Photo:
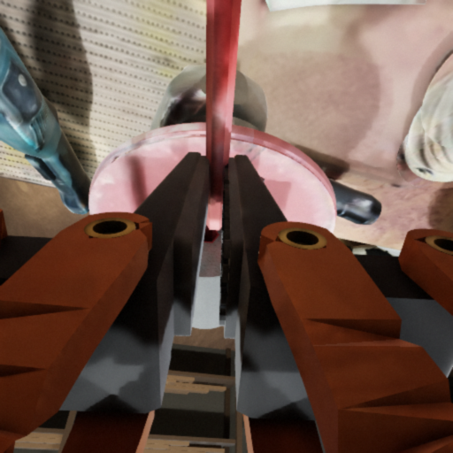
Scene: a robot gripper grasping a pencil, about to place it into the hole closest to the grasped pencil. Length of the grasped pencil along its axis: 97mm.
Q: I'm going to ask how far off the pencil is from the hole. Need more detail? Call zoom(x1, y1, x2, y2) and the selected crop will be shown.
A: zoom(160, 150, 260, 250)
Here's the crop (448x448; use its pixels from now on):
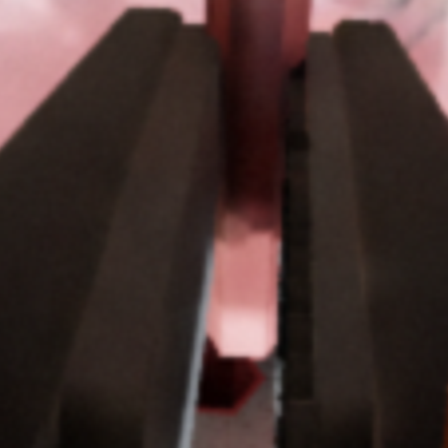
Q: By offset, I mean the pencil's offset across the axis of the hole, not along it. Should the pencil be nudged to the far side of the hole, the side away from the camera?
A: No
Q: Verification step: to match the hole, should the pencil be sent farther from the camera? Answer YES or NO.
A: NO
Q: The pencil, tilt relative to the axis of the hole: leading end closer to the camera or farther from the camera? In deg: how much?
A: 0°
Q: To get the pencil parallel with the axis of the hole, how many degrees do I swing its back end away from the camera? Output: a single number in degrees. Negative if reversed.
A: 0
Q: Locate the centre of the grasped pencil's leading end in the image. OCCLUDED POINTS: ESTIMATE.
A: x=244, y=328
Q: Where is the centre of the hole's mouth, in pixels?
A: x=210, y=374
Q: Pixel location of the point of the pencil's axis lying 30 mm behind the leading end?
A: x=255, y=79
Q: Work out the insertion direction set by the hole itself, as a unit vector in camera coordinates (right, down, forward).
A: [-0.06, 0.62, 0.78]
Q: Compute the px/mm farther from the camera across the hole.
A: 8.8
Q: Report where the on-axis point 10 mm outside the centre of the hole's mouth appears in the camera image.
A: x=212, y=304
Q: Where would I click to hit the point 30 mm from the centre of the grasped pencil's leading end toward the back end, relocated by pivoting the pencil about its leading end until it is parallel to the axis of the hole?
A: x=257, y=77
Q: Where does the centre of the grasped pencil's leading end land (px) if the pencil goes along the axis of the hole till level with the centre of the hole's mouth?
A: x=244, y=343
